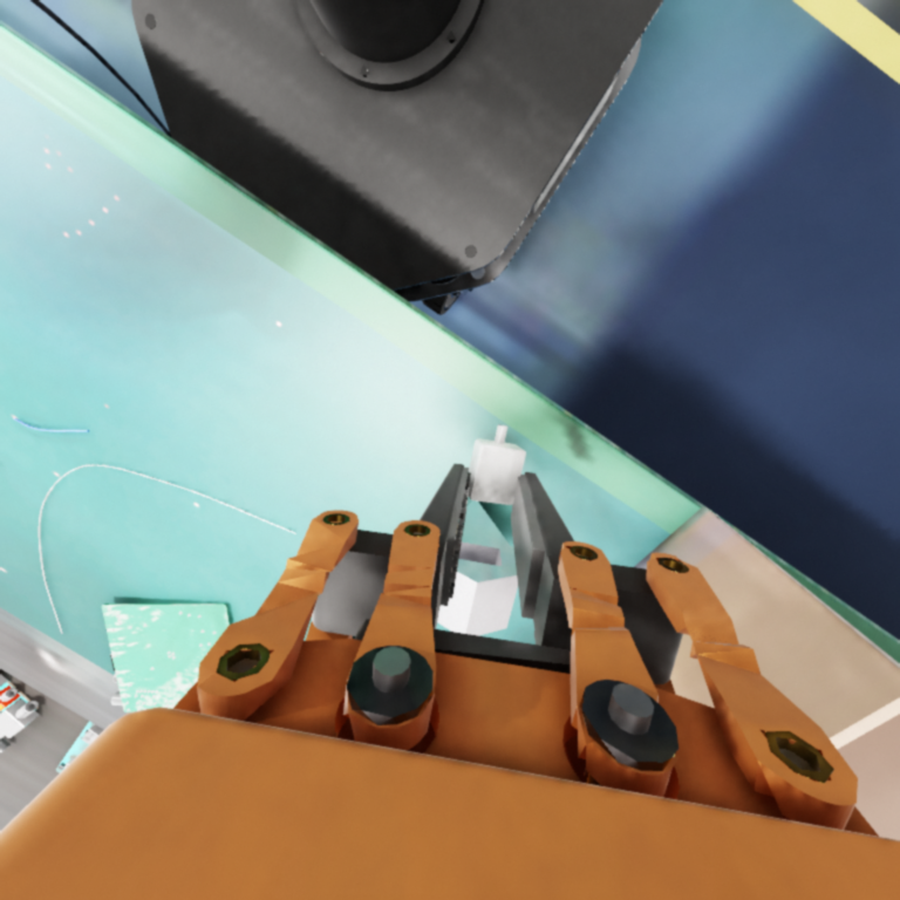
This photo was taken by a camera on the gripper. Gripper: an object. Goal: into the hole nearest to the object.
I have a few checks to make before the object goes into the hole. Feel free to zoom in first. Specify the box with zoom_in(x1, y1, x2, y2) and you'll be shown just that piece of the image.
zoom_in(380, 390, 630, 640)
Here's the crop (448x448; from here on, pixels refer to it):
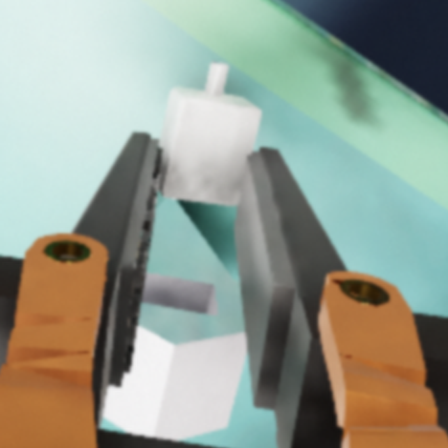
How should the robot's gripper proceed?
Swing the object's rear end 5 deg toward the camera, pivoting on its leading end. Roll it 13 deg clockwise, as seen from its rear end. Move the object 3 mm away from the camera. Then push it straight in.
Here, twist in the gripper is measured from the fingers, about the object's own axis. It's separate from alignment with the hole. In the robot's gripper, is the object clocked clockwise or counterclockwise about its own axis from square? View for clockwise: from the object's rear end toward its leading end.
Counterclockwise
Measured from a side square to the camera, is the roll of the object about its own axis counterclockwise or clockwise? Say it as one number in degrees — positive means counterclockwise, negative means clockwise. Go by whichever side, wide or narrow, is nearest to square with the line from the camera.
20
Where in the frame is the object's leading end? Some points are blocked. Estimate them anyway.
[193, 194]
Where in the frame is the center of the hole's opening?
[172, 292]
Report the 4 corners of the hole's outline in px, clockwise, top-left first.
[130, 269], [214, 284], [218, 316], [128, 299]
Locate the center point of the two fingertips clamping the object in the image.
[199, 188]
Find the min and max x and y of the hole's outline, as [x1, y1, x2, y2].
[128, 269, 218, 316]
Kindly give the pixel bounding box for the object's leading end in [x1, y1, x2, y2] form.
[149, 180, 239, 208]
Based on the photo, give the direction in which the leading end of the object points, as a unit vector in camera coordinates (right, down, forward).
[-0.20, 0.96, 0.22]
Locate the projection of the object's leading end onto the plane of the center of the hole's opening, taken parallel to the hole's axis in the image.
[170, 298]
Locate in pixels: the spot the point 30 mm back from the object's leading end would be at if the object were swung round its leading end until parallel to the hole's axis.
[221, 68]
